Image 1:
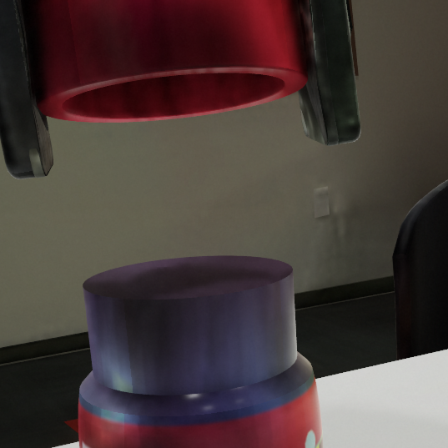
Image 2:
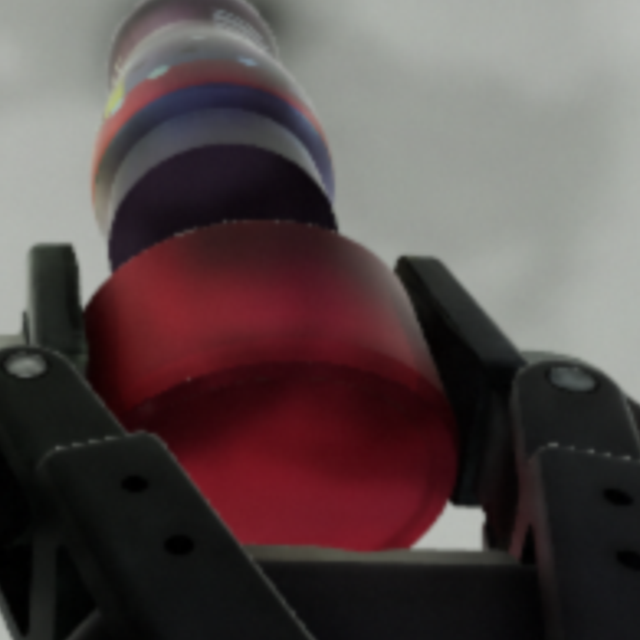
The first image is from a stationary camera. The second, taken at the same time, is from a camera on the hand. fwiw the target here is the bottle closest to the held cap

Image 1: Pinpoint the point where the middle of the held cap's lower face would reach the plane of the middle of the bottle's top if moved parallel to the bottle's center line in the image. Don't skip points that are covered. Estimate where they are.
[190, 275]
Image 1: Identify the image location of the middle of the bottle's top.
[189, 275]
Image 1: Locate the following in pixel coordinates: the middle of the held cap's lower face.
[175, 98]
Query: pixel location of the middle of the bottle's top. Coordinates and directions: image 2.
[222, 249]
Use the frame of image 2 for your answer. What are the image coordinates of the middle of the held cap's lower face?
[239, 351]
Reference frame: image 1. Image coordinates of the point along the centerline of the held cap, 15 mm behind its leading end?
[164, 18]
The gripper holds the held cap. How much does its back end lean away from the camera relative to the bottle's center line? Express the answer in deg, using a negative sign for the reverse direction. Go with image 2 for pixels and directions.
+11
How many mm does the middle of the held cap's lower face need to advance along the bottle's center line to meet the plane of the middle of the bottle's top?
34.6 mm
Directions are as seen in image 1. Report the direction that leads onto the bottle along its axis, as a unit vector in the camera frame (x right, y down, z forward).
[0.05, 0.97, 0.25]
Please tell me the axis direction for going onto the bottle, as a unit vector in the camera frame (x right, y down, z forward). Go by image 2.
[0.05, -0.43, 0.90]
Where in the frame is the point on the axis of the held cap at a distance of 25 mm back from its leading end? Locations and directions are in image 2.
[261, 482]
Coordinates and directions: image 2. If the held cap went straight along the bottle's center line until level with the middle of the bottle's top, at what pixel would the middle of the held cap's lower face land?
[221, 247]
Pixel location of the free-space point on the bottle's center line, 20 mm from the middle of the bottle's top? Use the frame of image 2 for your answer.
[231, 305]
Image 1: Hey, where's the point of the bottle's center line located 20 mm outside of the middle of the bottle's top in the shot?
[180, 174]
